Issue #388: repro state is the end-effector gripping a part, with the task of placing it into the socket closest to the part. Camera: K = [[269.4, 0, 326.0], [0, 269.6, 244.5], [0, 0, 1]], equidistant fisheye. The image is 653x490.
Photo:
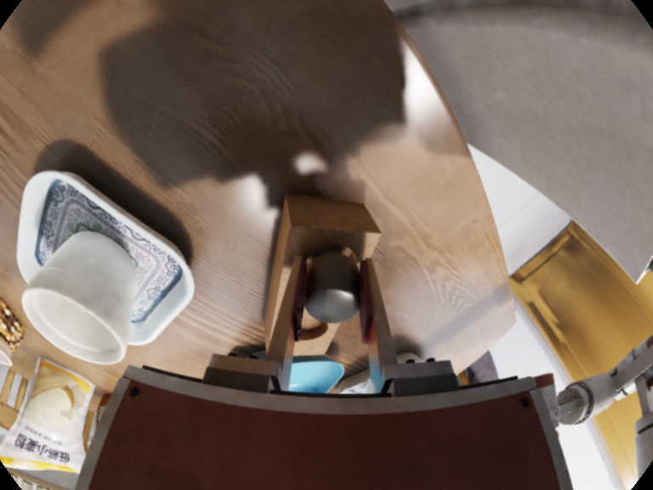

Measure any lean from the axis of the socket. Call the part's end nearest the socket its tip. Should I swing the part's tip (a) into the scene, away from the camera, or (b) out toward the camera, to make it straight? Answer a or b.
b

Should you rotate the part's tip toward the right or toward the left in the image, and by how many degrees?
Toward the left, 12°
